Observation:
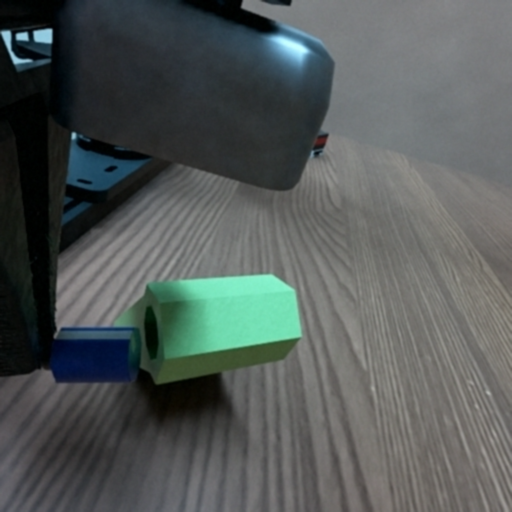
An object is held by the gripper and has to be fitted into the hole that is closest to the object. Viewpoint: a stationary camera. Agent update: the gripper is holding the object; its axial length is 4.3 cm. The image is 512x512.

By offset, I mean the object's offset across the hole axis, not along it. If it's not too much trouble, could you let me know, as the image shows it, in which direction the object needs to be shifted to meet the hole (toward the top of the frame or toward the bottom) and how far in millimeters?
Toward the top of the frame, 6.1 mm
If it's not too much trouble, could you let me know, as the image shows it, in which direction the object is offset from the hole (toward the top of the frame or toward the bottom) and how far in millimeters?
Toward the bottom of the frame, 6.1 mm
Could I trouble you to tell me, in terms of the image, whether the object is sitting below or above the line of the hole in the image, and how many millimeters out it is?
Below, 6.1 mm
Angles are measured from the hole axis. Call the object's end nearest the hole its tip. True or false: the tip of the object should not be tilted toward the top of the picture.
False
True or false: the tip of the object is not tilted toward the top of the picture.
True
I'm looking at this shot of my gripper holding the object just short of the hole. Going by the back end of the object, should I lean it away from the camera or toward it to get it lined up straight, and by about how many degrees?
Toward the camera, 25°
